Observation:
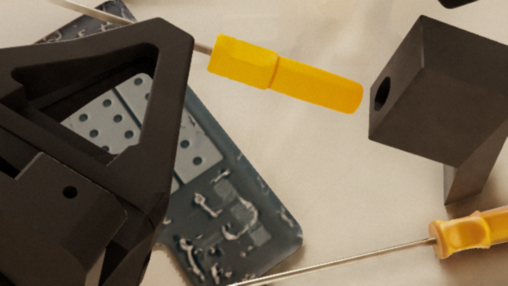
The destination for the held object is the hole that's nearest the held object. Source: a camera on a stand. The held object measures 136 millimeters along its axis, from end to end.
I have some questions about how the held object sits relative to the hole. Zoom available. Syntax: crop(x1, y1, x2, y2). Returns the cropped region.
crop(240, 0, 420, 180)
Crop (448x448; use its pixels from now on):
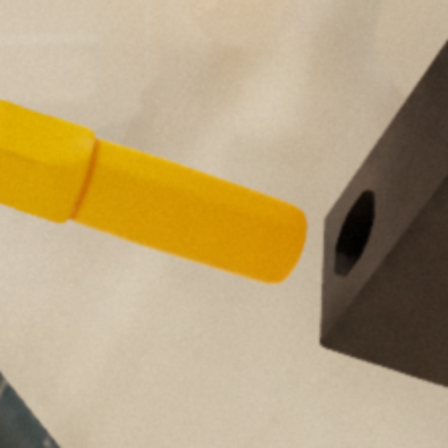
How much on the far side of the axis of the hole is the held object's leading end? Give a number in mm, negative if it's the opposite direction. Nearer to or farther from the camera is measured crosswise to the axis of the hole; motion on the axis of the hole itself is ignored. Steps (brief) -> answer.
Leading end at (296, 249), hole at (354, 234)
Gap along the axis ≈ 7.4 mm
Pushed straight in, it lands at (346, 266)
Its miss has a component of 3.7 px towards the camera
Scale that way ≈ 2.32 px/mm
Offset = 3.7 / 2.32 = 1.6 mm
Final answer: -1.6
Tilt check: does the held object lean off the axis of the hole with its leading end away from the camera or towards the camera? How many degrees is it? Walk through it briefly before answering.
If it were straight, the held object would be seen about 74° from end-on
It's seen about 75° from end-on
Its back end leans 75 - 74 = 1° away from the camera, so its leading end points towards the camera
Final answer: 1° towards
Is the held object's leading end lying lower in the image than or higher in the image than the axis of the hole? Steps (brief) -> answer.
Leading end at (296, 249), hole at (354, 234)
Gap along the axis ≈ 7.4 mm
Pushed straight in, it lands at (346, 266)
Its miss has a component of 33.0 px down in the image
Scale that way ≈ 7.46 px/mm
Offset = 33.0 / 7.46 = 4.4 mm
Final answer: Lower
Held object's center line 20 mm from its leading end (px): (156, 203)
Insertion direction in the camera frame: [0.94, 0.30, 0.15]
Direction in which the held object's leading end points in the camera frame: [0.95, 0.30, 0.12]
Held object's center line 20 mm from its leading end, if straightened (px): (157, 203)
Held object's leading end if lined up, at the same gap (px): (304, 217)
